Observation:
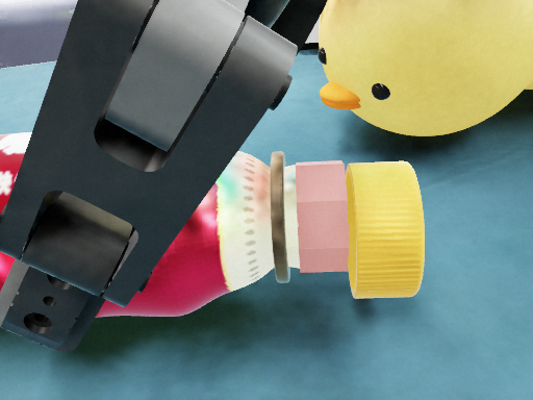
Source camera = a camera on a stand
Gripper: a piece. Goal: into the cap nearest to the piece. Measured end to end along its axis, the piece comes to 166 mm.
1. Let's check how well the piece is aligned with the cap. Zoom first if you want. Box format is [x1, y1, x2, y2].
[180, 90, 430, 340]
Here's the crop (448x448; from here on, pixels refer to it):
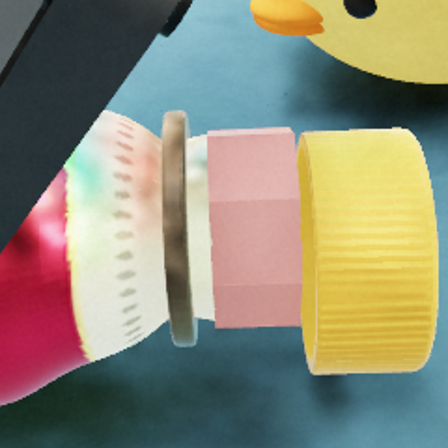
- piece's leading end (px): (294, 223)
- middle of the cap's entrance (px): (305, 252)
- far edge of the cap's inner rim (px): (297, 251)
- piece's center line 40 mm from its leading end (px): (39, 234)
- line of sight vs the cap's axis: 85°
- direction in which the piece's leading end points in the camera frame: [1.00, -0.04, -0.08]
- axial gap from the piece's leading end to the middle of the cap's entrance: 1 mm
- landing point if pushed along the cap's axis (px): (303, 223)
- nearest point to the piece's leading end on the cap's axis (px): (296, 252)
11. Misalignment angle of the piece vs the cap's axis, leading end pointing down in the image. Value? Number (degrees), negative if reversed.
0
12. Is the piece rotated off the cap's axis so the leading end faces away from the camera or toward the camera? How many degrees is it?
toward, 1°
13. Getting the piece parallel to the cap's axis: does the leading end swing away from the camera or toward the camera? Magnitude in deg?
away, 1°
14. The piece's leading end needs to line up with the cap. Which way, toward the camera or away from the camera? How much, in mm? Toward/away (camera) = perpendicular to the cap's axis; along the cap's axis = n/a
Can't tell exactly from this view: somewhere between 3 mm toward and 11 mm away. I'd look again from closer, or from another side.
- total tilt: 1°
